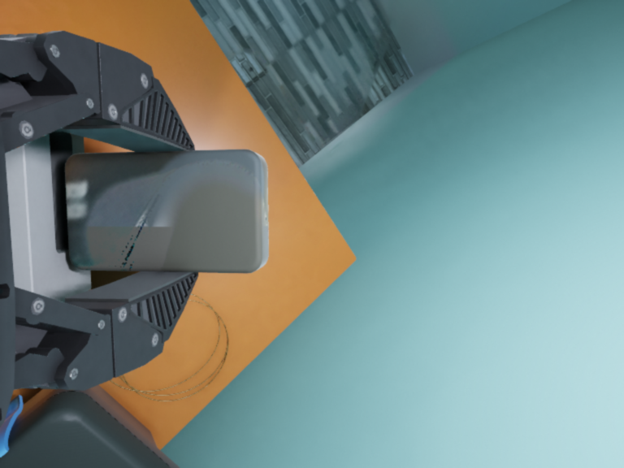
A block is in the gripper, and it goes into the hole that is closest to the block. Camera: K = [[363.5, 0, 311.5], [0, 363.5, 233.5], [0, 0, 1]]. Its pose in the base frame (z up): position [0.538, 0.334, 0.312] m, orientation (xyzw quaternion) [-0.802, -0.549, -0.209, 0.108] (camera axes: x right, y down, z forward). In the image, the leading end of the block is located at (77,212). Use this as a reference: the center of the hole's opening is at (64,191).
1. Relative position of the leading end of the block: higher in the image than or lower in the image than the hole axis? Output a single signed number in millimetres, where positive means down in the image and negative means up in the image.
+11.5

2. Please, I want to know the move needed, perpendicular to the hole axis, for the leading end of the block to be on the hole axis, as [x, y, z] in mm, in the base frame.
[-11.0, 3.4, 1.5]

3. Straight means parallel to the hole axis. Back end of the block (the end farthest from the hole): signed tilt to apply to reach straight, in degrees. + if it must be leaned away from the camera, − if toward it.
16°

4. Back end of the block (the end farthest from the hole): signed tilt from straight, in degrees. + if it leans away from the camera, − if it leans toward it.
-16°

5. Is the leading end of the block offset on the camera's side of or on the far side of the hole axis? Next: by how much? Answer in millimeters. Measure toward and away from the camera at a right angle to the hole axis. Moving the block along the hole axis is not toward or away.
1.3 mm to the far side

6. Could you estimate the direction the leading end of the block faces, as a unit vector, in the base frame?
[-0.28, -0.78, -0.56]

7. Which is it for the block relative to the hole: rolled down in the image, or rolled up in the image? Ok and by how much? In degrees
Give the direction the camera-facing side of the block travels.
0 degrees

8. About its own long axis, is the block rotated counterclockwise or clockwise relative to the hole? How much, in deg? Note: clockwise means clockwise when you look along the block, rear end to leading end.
0 degrees

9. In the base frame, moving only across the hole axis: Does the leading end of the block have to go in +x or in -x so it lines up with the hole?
-x

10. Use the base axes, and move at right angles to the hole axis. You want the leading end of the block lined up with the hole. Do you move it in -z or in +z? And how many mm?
1.5 mm +z
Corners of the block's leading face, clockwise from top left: (62,159), (87,163), (91,259), (67,264)
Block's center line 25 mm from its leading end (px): (119,212)
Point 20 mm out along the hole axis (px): (104,190)
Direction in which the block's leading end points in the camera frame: [-0.99, -0.01, 0.13]
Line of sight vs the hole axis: 64 degrees
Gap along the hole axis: 5.4 mm
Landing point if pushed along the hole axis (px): (66,212)
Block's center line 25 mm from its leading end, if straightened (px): (126,211)
